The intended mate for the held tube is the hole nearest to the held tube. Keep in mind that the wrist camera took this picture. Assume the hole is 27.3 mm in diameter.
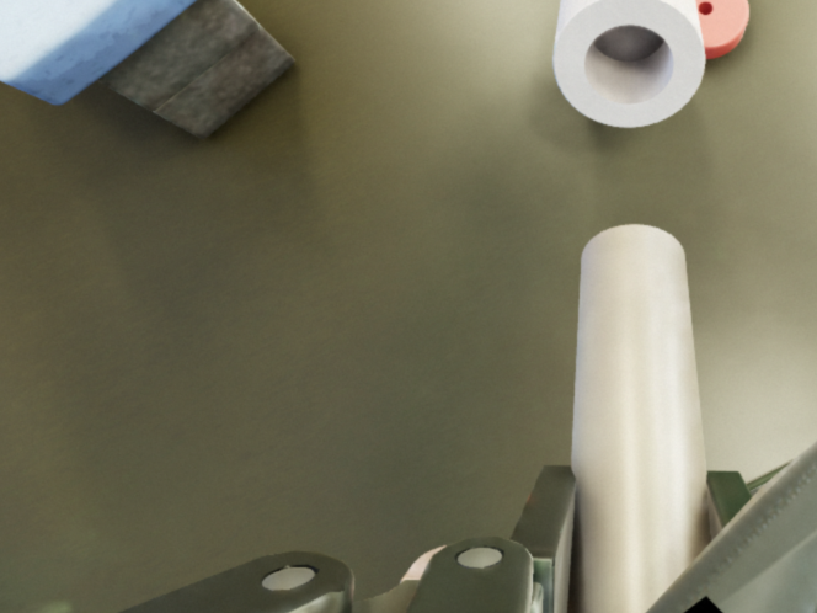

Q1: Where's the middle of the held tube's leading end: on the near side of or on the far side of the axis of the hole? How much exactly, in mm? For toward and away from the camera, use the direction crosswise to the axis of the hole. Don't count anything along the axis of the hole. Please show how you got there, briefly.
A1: Leading end at [633, 259], hole at [629, 66]
Gap along the axis ≈ 71.0 mm
Pushed straight in, it lands at [629, 91]
Its miss has a component of 24.9 px to the far side
Scale that way ≈ 2.79 px/mm
Offset = 24.9 / 2.79 = 8.9 mm
=> far side, 8.9 mm
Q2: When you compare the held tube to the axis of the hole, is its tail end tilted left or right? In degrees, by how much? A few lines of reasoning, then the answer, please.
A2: Leading end at [633, 259]
50 mm back along its center line: [638, 470]
If it were straight, that would be at [637, 468]
The difference has a component of 0.7 px right
At about 5.55 px/mm, that's 0.7 / 5.55 = 0.1 mm
Its tail end leans asin(0.1 / 50) = 0° that way
=> 0°
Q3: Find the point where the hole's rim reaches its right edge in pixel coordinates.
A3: [673, 65]
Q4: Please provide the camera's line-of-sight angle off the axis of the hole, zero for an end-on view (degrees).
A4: 31°
